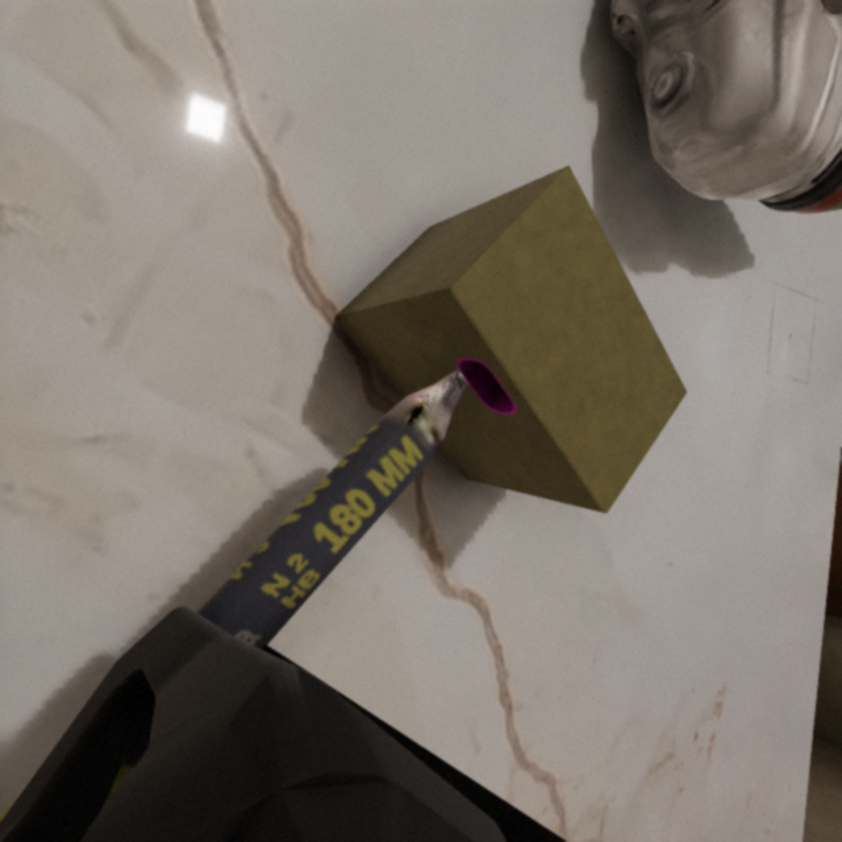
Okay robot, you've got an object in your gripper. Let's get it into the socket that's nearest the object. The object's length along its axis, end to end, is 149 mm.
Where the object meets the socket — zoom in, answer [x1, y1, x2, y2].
[310, 220, 630, 540]
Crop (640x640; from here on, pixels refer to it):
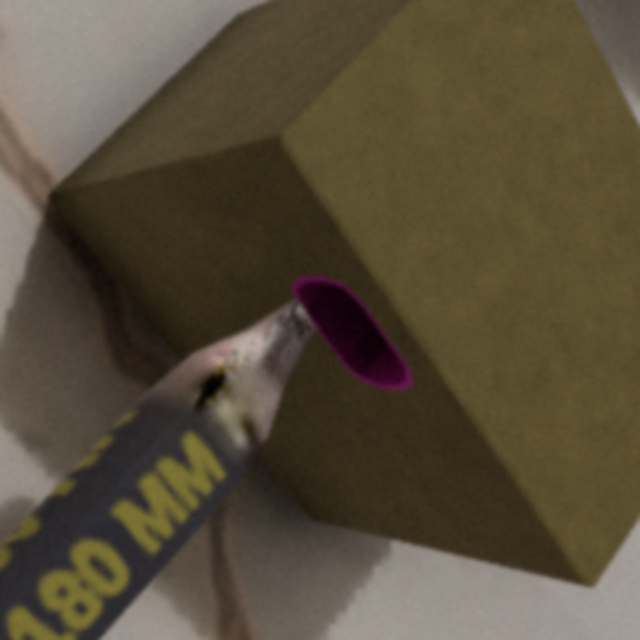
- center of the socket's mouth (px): [352, 334]
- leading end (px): [304, 314]
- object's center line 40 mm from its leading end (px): [42, 599]
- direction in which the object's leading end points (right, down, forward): [0.64, -0.70, 0.32]
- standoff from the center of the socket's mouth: 7 mm
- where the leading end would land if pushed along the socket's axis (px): [340, 272]
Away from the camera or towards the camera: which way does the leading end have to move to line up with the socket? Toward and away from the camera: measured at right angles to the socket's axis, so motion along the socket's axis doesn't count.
away
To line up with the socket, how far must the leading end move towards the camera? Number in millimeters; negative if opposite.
-9
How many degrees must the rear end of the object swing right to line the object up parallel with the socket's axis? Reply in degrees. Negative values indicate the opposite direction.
1.2
